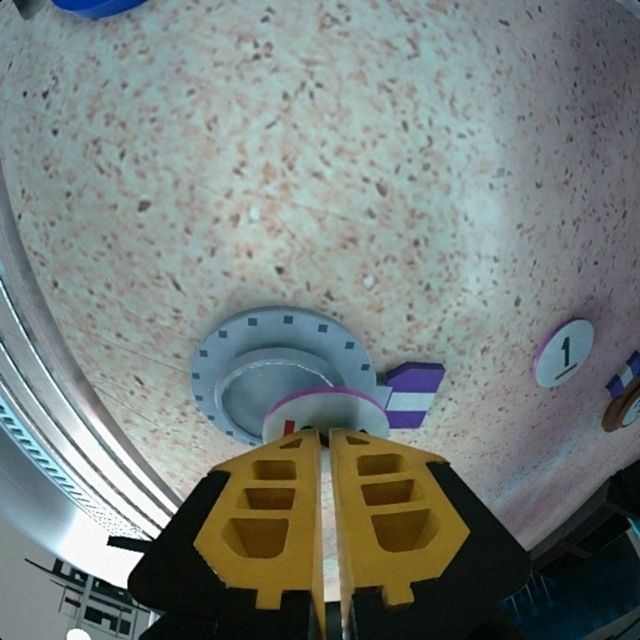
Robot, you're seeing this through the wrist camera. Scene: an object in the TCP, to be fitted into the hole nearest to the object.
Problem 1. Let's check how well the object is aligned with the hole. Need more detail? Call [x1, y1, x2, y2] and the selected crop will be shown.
[130, 260, 510, 640]
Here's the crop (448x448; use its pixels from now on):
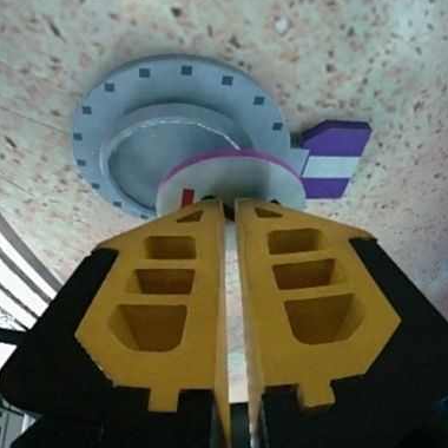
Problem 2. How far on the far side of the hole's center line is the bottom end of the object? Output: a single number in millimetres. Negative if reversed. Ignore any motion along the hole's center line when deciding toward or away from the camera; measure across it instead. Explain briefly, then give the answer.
Leading end at (230, 202), hole at (177, 177)
Gap along the axis ≈ 13.1 mm
Pushed straight in, it lands at (227, 168)
Its miss has a component of 8.1 px closer to the camera
Scale that way ≈ 2.3 px/mm
Offset = 8.1 / 2.3 = 3.5 mm
Answer: -3.5
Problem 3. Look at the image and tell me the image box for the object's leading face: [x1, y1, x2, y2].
[157, 148, 303, 242]
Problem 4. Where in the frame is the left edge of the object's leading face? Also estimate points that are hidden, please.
(157, 201)
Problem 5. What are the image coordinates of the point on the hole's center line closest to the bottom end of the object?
(175, 210)
